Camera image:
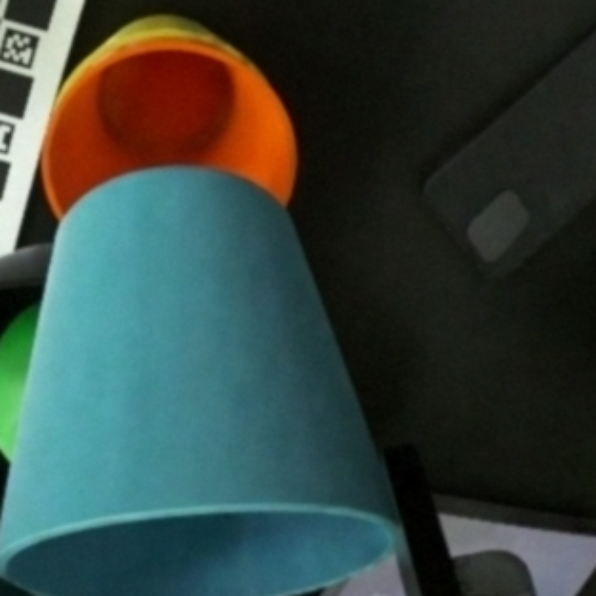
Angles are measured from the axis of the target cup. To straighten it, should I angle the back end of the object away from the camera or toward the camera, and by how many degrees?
Toward the camera, 24 degrees
